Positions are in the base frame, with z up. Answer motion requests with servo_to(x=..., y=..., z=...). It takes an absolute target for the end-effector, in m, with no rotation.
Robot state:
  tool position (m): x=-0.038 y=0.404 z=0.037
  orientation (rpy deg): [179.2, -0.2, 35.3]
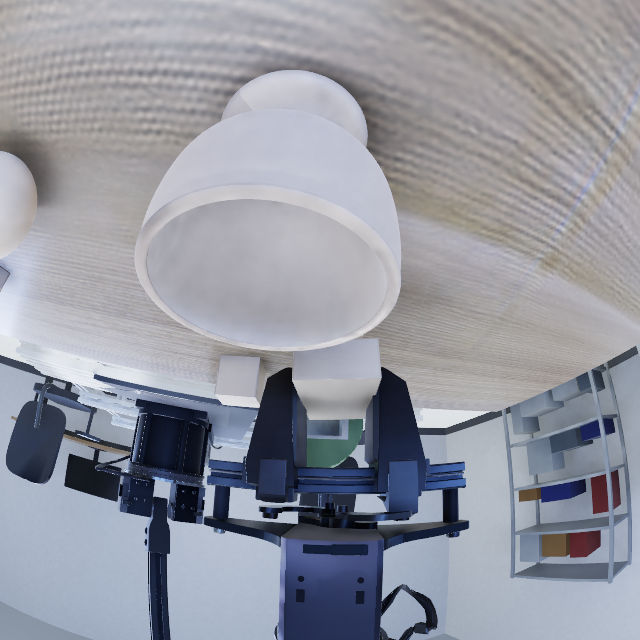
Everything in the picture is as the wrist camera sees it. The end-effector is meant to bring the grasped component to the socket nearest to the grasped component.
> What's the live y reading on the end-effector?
0.404 m

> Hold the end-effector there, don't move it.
servo_to(x=-0.038, y=0.404, z=0.037)
